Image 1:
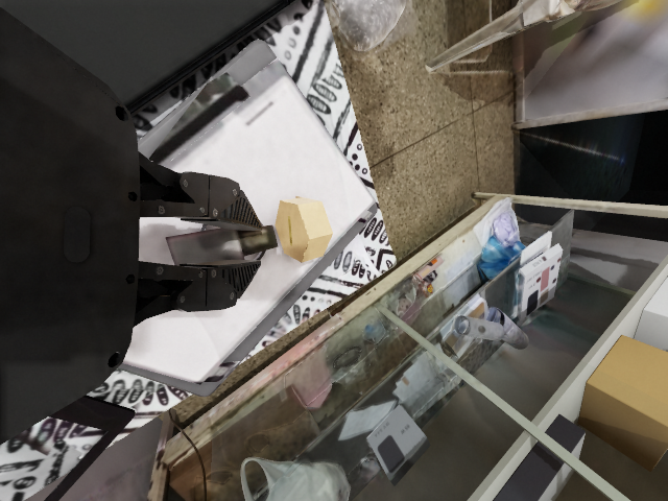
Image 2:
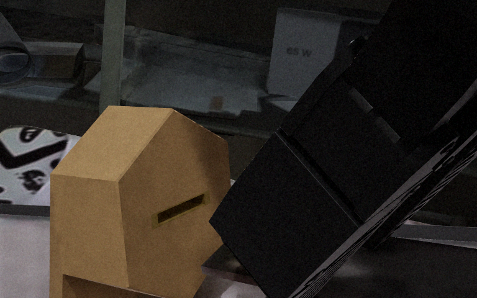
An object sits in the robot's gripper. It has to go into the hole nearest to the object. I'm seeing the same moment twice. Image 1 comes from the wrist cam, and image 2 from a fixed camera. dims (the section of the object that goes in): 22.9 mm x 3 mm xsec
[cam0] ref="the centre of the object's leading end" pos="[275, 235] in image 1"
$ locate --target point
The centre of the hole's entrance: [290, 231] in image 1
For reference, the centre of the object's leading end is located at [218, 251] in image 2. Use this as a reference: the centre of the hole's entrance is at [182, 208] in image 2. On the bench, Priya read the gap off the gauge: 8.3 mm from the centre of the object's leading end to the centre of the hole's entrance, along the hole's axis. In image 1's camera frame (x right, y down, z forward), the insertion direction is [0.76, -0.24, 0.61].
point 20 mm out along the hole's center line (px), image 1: [270, 235]
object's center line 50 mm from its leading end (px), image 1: [222, 247]
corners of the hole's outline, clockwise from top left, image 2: [157, 213], [204, 193], [205, 204], [158, 225]
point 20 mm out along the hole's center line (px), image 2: [235, 216]
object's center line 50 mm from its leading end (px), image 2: [363, 274]
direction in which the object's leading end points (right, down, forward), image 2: [-0.83, -0.05, 0.56]
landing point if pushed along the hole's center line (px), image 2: [197, 247]
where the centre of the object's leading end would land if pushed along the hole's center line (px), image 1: [283, 234]
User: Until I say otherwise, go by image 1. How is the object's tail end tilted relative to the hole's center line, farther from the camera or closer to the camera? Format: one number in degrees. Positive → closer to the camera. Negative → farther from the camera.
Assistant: 0
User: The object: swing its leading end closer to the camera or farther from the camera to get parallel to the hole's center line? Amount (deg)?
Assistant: 0°
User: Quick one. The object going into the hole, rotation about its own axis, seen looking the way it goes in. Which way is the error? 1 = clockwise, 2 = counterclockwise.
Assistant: 2
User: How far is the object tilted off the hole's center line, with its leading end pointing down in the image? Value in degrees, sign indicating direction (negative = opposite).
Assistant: 0
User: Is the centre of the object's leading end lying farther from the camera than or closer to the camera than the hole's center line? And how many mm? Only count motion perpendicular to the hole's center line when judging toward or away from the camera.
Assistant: farther, 15.9 mm
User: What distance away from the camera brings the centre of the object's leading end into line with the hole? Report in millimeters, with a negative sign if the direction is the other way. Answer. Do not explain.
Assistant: -15.9
